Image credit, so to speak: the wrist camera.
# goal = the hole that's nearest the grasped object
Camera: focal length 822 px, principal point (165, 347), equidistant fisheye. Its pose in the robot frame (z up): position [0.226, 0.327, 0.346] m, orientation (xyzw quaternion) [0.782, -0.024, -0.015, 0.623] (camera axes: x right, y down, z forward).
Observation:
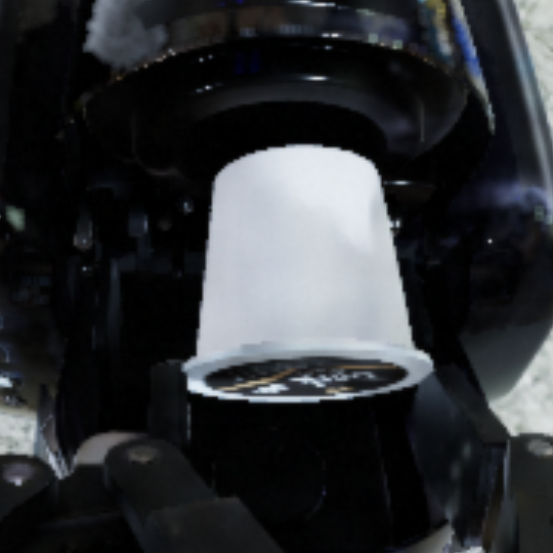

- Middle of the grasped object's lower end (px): (296, 183)
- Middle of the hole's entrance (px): (279, 153)
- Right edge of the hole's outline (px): (386, 148)
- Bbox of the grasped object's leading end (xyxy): [214, 145, 379, 215]
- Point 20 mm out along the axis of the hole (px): (284, 239)
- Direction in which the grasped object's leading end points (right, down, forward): [0.00, -0.97, 0.23]
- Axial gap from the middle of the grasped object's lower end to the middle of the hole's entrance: 6.5 mm
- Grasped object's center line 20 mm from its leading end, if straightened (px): (302, 271)
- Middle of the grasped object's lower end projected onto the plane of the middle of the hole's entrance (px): (294, 156)
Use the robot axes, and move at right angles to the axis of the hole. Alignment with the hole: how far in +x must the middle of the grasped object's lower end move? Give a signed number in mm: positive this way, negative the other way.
-3.6
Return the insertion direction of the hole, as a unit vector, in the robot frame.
[0.00, 0.00, -1.00]
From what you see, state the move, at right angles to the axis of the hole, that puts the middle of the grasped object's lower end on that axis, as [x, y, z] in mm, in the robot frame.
[-3.6, 1.7, 0.0]
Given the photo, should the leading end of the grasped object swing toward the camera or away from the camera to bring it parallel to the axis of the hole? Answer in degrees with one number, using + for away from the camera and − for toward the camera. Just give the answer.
-0.4
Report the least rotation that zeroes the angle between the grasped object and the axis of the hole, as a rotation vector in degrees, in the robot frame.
[0, 0, 0]
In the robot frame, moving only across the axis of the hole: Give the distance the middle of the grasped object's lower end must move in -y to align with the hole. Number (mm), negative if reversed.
-1.7
